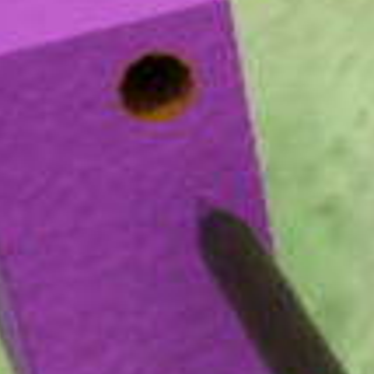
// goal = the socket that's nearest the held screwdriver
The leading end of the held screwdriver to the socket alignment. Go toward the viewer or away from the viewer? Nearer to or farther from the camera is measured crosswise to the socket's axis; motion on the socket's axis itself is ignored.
toward
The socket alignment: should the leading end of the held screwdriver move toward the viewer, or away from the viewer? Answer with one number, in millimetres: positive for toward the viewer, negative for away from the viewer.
8
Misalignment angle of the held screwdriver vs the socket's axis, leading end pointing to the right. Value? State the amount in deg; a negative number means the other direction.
-1
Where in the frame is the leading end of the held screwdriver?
(196, 193)
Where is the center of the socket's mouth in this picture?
(156, 87)
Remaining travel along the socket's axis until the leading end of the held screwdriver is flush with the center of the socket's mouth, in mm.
7 mm
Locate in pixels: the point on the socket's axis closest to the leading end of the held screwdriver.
(177, 121)
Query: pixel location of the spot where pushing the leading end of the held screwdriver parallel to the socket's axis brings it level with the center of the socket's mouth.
(175, 158)
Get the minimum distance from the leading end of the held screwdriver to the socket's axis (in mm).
8 mm
